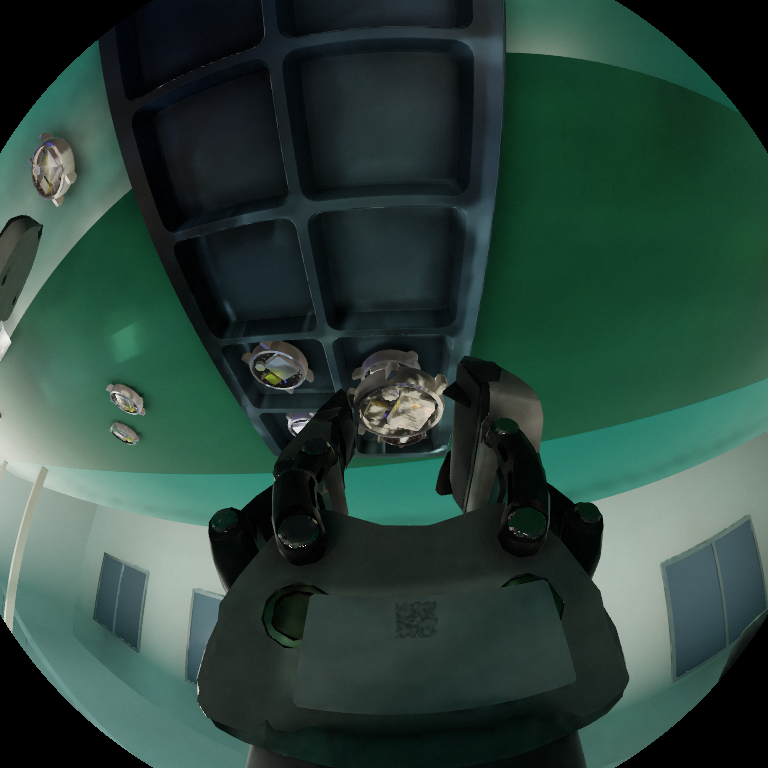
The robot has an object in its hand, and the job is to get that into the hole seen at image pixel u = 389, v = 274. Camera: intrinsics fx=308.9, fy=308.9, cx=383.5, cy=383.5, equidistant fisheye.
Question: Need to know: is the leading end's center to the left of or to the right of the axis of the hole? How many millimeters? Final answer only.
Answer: right, 2.6 mm
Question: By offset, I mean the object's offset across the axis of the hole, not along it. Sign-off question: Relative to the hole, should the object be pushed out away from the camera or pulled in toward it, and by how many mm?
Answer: In toward the camera, 35.7 mm
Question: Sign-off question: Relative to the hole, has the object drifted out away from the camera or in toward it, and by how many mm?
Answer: Out away from the camera, 35.7 mm
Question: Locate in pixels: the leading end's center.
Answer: (398, 395)
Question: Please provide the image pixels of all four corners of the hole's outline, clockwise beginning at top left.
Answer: (305, 214), (466, 207), (454, 326), (329, 330)
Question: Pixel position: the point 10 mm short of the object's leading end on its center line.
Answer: (399, 414)
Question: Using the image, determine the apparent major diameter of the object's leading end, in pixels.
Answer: 85 px
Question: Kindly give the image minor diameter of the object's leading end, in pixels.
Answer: 57 px
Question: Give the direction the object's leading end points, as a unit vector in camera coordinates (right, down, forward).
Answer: [0.00, -0.72, 0.69]
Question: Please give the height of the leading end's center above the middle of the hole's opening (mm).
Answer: 38.9 mm
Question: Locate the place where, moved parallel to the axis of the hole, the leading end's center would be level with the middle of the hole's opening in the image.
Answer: (396, 335)
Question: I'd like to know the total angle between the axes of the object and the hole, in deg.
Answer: 4°
